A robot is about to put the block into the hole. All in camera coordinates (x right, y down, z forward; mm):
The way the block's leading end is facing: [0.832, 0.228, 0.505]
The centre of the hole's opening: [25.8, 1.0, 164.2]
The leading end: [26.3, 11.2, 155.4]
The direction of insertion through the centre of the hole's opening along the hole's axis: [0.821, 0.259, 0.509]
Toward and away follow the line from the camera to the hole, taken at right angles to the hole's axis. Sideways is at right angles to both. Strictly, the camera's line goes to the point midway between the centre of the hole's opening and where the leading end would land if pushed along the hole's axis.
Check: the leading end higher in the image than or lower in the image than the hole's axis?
Lower
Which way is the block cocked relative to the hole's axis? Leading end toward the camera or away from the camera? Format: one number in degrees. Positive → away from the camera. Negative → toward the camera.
0
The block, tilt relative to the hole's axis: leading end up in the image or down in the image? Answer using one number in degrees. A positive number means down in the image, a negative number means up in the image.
-2
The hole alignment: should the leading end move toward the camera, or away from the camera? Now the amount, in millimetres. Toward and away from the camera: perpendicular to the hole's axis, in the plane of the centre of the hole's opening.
Away, 9.5 mm
